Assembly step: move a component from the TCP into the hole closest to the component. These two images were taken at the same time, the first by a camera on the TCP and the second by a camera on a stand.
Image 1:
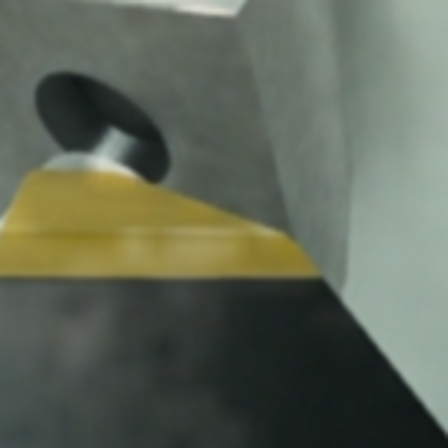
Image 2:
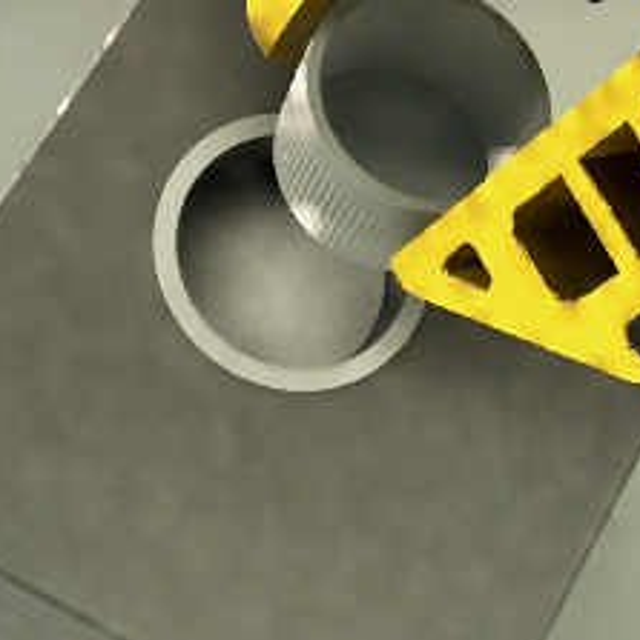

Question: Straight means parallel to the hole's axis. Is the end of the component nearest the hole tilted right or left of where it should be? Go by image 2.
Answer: right

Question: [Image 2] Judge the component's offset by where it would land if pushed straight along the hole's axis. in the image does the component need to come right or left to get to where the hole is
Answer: left

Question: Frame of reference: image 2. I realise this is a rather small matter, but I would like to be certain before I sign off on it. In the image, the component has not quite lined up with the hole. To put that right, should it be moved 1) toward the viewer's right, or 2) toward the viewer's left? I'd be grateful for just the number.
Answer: 2

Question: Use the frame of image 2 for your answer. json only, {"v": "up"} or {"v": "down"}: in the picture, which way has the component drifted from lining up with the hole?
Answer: {"v": "up"}

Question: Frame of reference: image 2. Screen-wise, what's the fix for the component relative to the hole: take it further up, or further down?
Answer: Take it further down on the screen.

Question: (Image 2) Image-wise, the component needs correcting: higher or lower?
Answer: Lower

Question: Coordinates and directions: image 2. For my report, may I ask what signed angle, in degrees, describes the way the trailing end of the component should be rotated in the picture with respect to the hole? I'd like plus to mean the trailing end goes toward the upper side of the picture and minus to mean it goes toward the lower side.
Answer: -8°
